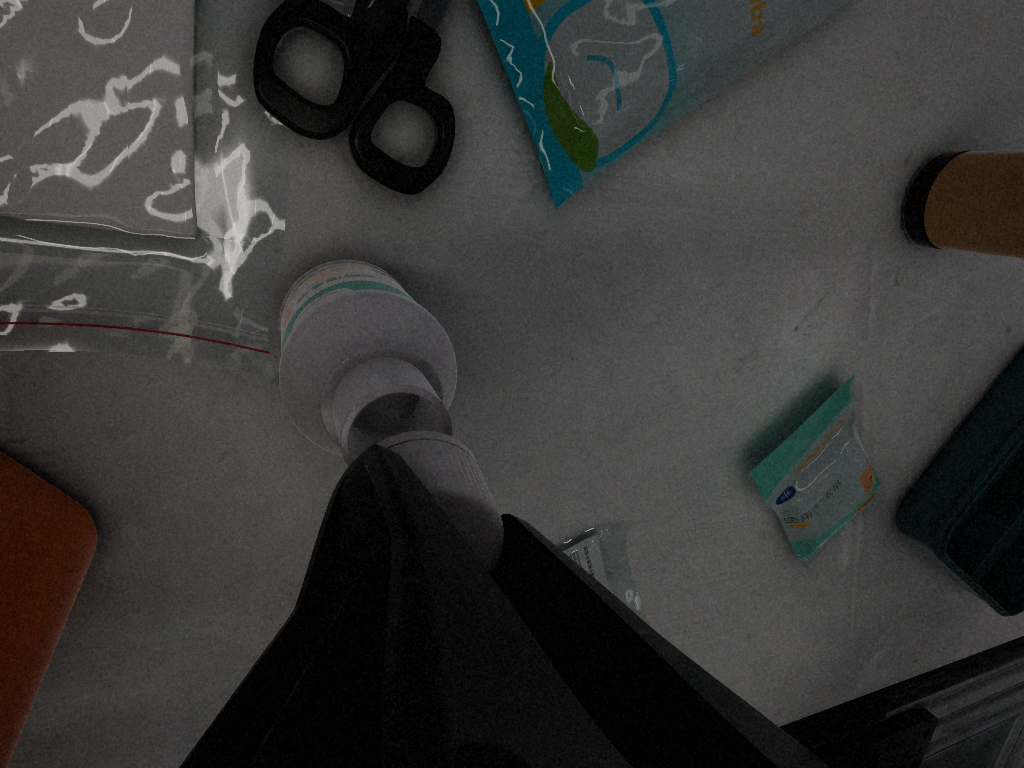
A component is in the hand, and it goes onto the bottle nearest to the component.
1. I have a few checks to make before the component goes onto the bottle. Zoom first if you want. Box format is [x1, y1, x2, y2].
[230, 380, 560, 710]
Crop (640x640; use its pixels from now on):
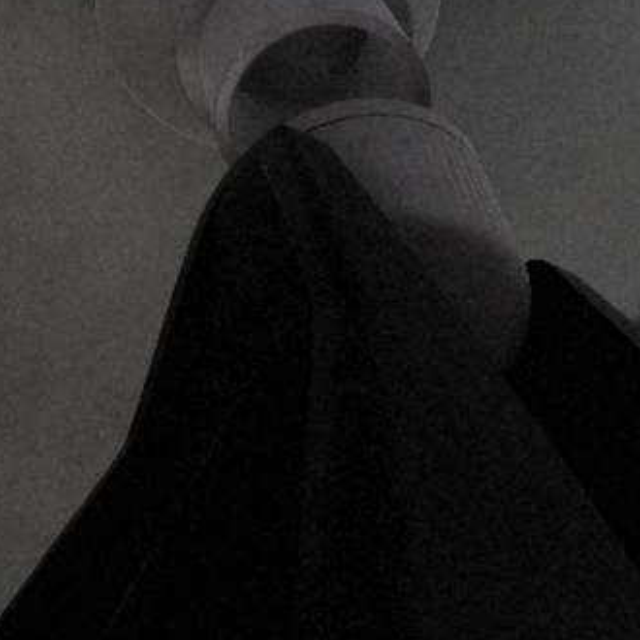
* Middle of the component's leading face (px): (357, 211)
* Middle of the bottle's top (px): (326, 111)
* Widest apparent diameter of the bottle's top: 223 px
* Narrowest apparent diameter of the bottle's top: 193 px
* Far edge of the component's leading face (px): (397, 302)
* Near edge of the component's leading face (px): (312, 108)
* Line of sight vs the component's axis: 37°
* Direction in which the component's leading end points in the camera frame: [-0.31, -0.43, 0.85]
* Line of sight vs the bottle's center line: 27°
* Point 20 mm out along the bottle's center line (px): (366, 204)
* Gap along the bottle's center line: 2.7 mm
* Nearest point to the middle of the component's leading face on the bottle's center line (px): (331, 122)
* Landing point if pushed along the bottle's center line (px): (352, 199)
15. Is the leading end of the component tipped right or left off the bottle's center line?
Right
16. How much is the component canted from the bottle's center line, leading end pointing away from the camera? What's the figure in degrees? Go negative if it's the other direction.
-5
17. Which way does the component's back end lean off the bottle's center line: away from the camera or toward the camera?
Away
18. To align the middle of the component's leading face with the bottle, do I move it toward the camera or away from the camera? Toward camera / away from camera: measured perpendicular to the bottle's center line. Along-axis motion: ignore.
Toward
